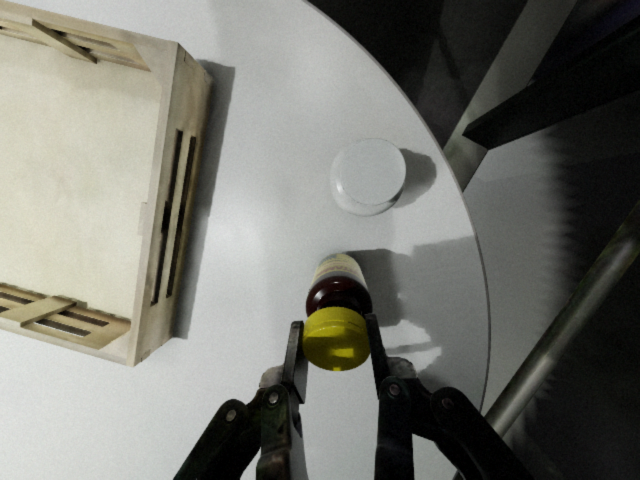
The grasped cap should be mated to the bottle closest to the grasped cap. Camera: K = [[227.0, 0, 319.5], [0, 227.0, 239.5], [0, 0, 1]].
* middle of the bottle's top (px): (339, 322)
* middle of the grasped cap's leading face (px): (335, 330)
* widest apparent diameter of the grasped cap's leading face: 64 px
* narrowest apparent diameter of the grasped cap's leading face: 45 px
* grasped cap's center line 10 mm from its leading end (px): (336, 344)
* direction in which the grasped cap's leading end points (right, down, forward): [0.06, -0.47, 0.88]
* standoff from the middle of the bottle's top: 9.2 mm
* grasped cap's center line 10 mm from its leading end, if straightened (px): (335, 339)
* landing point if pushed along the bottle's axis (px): (336, 322)
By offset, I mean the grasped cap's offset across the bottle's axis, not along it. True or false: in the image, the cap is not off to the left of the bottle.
False
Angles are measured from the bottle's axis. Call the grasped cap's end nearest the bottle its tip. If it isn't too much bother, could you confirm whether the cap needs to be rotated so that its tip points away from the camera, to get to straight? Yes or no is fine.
Yes
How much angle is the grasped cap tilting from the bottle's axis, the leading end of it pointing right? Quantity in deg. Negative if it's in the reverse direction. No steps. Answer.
0
